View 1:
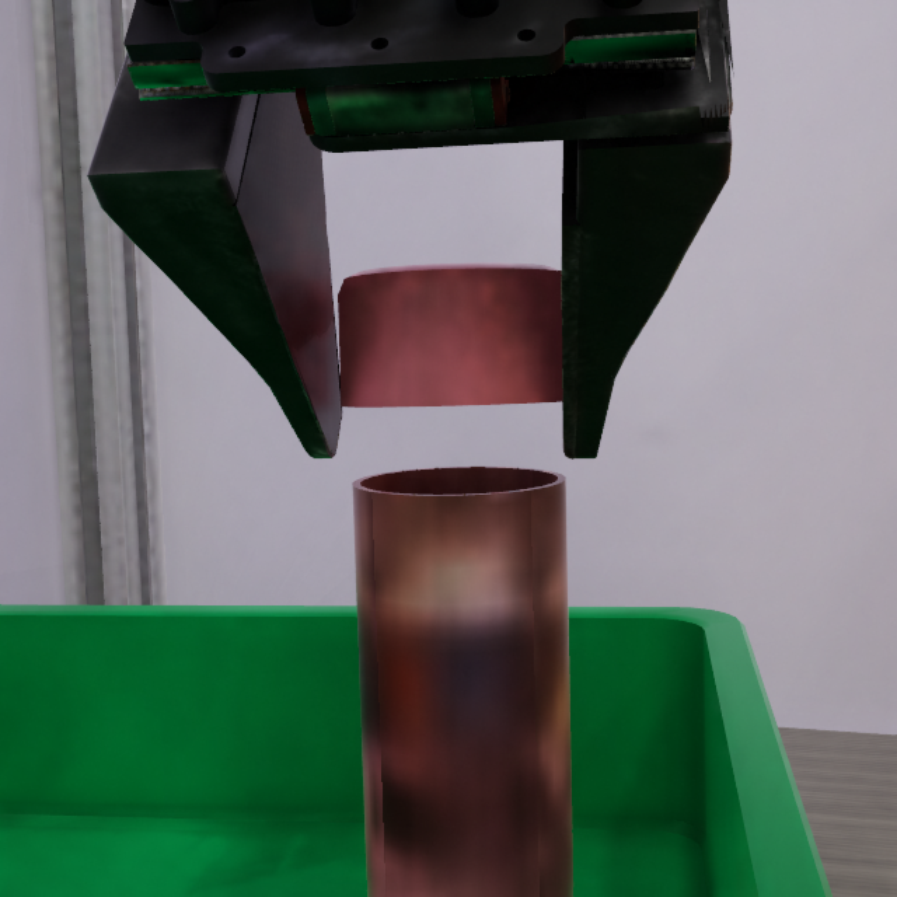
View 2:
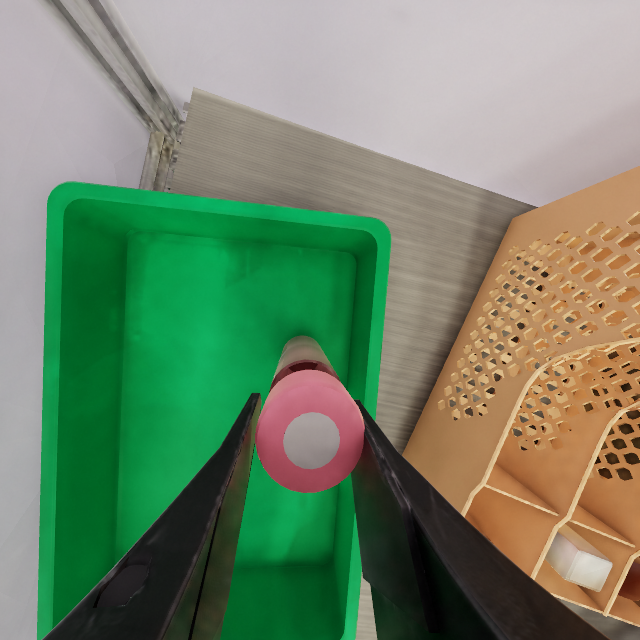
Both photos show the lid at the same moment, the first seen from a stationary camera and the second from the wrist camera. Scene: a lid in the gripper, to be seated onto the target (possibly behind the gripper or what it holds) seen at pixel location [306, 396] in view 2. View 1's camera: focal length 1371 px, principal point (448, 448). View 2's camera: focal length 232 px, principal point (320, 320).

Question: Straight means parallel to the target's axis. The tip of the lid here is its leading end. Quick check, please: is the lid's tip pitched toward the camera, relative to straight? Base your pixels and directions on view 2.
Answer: No

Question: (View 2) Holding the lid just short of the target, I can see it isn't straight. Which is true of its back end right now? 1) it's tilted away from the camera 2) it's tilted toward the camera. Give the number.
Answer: 2

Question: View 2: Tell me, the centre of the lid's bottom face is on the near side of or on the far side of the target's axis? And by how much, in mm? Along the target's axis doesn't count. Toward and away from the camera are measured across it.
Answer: 3.5 mm to the far side
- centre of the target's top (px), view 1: (459, 479)
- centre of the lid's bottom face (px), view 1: (458, 403)
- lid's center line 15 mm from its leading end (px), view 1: (455, 323)
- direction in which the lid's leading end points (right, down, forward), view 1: [0.03, 1.00, 0.05]
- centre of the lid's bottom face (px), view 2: (308, 414)
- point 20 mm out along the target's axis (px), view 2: (308, 412)
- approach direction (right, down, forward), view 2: [-0.10, -0.05, 0.99]
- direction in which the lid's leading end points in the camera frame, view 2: [-0.10, 0.01, 1.00]
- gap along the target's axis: 15.2 mm
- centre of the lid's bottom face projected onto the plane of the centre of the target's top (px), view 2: (307, 402)
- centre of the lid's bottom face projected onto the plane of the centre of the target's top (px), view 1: (460, 482)

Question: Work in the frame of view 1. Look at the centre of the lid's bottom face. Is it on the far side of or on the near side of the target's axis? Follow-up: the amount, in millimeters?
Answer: 3.5 mm to the near side

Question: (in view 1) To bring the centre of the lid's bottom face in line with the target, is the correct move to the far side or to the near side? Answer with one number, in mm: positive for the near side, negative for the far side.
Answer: -3.5
